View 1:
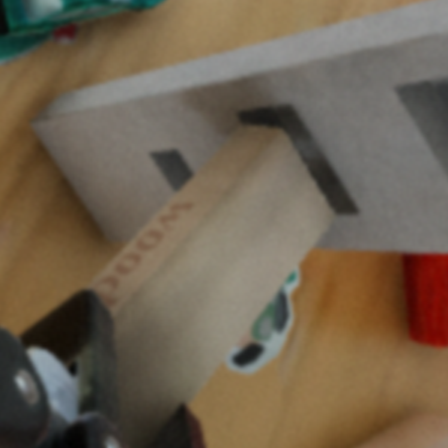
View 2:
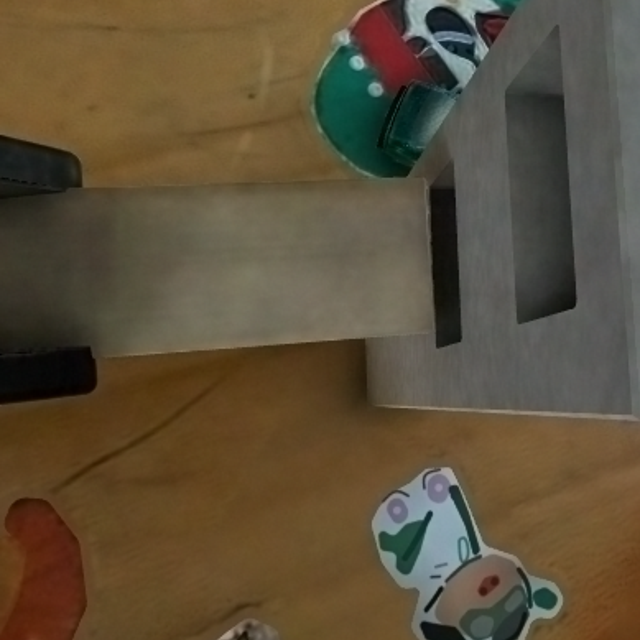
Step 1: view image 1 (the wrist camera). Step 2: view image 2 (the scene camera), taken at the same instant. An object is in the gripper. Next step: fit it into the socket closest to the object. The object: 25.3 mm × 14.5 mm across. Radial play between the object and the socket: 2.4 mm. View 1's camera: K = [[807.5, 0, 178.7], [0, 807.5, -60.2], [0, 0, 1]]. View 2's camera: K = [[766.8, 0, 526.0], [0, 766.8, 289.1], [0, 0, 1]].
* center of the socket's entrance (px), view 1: (296, 161)
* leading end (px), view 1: (288, 169)
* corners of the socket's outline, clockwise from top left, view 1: (234, 112), (291, 102), (361, 214), (300, 214)
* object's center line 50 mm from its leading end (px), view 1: (136, 345)
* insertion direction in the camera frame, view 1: [0.61, -0.47, 0.63]
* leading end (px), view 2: (427, 257)
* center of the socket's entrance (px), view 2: (444, 257)
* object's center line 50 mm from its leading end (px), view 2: (106, 274)
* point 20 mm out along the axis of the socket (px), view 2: (323, 257)
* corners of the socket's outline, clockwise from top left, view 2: (453, 155), (461, 341), (436, 349), (429, 187)
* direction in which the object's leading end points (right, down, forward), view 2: [0.97, -0.06, 0.21]
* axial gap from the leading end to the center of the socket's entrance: 2.9 mm
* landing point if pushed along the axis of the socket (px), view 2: (444, 257)
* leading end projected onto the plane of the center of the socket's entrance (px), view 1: (295, 161)
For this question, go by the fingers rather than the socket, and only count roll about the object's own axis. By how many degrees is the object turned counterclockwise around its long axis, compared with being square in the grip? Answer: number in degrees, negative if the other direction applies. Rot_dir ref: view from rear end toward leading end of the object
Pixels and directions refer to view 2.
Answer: -4
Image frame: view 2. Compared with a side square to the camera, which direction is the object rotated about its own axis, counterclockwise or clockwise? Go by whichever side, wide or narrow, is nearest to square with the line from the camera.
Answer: counterclockwise
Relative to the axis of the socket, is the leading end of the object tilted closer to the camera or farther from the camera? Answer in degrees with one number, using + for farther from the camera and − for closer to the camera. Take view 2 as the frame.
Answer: -7
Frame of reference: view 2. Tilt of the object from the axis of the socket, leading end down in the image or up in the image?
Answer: up
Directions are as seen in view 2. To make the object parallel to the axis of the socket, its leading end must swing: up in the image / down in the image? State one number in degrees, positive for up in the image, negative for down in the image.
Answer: -3
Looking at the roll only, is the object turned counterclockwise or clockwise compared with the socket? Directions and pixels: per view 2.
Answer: clockwise
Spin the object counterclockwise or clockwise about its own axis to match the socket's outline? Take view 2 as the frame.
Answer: counterclockwise
